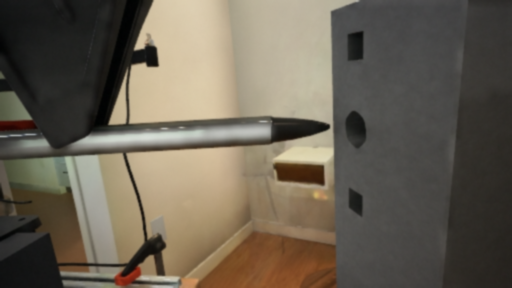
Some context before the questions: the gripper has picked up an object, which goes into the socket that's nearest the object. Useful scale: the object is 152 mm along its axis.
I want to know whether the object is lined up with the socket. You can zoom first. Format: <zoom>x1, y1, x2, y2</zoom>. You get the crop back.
<zoom>210, 30, 390, 210</zoom>
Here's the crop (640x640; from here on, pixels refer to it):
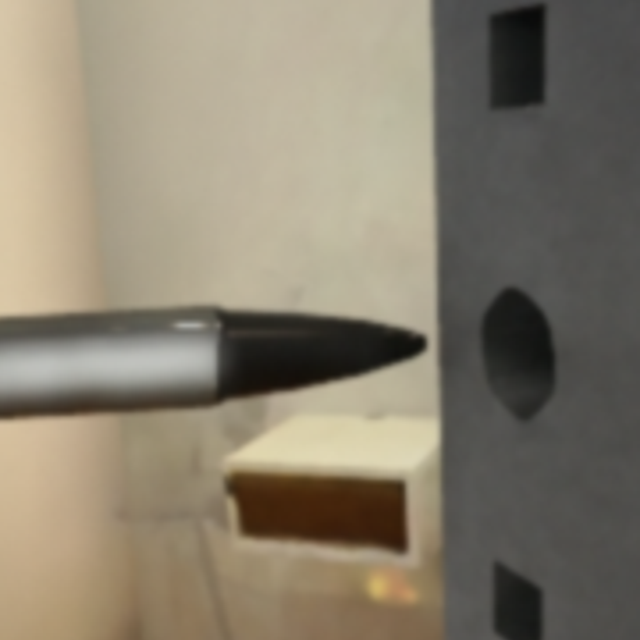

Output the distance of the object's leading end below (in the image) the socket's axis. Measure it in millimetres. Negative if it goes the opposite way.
-2.3

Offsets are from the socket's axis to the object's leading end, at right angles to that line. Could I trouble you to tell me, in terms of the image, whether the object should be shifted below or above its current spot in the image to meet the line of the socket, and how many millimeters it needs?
Below, 2.3 mm

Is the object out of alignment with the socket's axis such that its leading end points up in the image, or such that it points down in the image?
Down

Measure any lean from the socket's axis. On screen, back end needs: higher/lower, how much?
Lower, 6.2°

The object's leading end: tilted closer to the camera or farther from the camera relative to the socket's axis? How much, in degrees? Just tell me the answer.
Closer, 13.5 degrees
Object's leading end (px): (424, 343)
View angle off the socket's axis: 57.0 degrees
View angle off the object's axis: 75.1 degrees
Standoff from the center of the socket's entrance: 8.7 mm
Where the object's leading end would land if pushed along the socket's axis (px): (509, 330)
